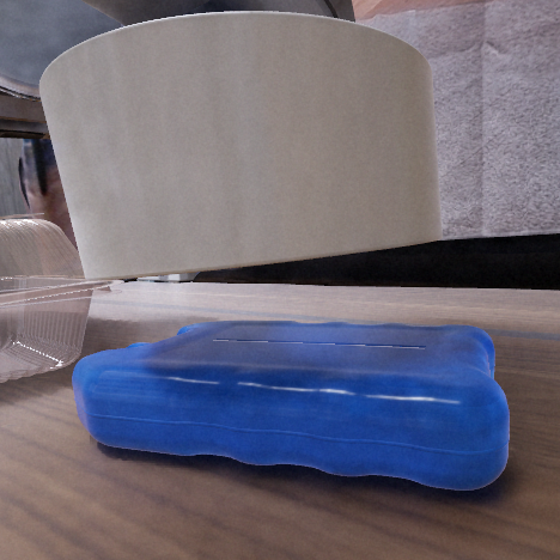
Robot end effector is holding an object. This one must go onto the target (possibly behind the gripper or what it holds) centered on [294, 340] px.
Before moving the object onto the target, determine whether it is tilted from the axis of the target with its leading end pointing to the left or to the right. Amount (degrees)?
4° right

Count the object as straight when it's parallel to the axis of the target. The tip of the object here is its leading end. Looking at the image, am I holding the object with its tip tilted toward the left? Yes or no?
No

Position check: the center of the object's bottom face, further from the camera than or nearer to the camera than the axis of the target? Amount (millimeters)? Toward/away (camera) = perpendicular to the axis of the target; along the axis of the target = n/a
8.4 mm further

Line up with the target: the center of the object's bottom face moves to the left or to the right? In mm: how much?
4.5 mm right

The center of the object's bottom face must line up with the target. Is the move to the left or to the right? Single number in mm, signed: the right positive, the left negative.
4.5

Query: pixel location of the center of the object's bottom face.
(276, 256)

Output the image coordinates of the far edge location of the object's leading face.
(277, 253)

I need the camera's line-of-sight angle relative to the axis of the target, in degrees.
77

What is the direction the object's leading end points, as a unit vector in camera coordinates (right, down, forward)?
[0.11, 0.97, 0.21]

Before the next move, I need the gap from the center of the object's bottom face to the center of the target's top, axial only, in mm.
29.2

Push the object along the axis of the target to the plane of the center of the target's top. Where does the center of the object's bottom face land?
(281, 336)
